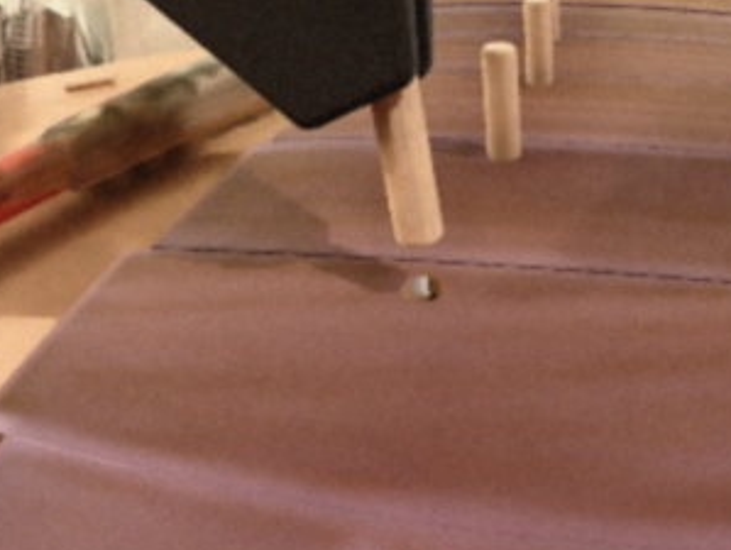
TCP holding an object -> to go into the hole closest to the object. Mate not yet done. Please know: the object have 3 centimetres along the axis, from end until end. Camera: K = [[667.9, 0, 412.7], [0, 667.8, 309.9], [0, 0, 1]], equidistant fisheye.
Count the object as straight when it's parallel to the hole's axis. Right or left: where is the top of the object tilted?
left
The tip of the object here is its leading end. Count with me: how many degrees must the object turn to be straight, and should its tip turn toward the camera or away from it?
13 degrees, away from the camera.
